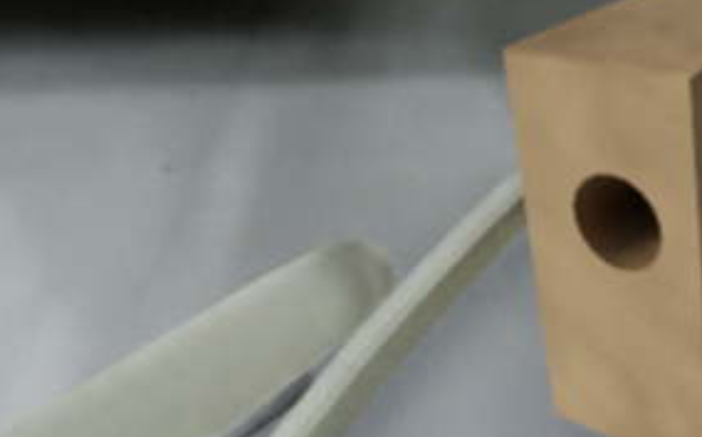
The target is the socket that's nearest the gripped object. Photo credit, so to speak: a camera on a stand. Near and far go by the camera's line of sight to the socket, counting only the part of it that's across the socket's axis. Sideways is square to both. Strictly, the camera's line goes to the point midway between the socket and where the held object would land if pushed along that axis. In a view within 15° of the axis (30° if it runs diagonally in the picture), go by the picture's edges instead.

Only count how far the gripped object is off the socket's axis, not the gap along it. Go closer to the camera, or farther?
Closer.

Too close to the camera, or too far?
Too far.

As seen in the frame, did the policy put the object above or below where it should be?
Above

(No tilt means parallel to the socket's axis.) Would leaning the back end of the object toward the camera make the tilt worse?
Yes

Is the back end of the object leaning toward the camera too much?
Yes
